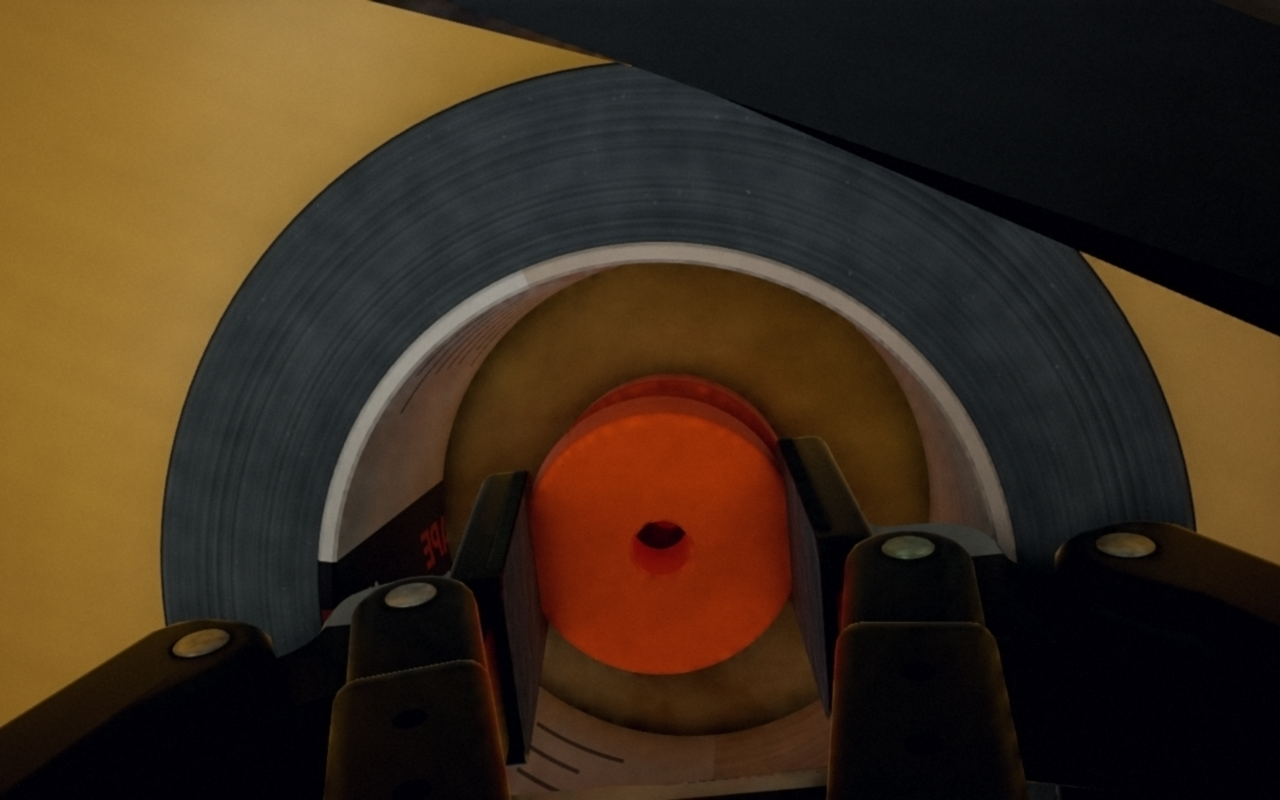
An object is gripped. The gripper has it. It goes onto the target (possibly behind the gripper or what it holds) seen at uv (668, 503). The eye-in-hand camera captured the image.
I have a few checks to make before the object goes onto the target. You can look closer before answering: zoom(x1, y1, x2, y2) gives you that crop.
zoom(420, 180, 920, 680)
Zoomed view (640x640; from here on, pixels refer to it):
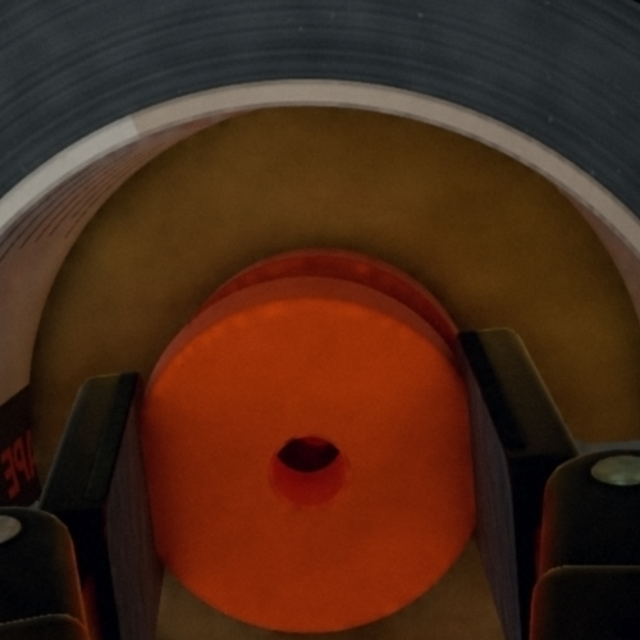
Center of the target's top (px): (317, 414)
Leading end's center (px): (307, 438)
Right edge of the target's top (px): (478, 417)
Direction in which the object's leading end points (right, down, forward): [-0.01, -0.25, 0.97]
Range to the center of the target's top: 17.0 cm

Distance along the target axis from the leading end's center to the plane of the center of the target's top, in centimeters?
Unclear from nearly end-on: probably 0.2 to 2 cm. A look from the side would settle it.
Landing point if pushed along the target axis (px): (314, 416)
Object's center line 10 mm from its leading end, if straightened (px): (300, 461)

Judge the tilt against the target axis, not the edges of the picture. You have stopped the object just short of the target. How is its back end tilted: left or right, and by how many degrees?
Right, 5°

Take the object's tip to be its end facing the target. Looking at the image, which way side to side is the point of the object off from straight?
Left

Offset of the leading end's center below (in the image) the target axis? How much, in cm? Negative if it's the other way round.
0.0

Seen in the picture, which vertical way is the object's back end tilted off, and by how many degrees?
Down, 7°

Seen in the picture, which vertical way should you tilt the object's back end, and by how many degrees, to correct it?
Up, 7°
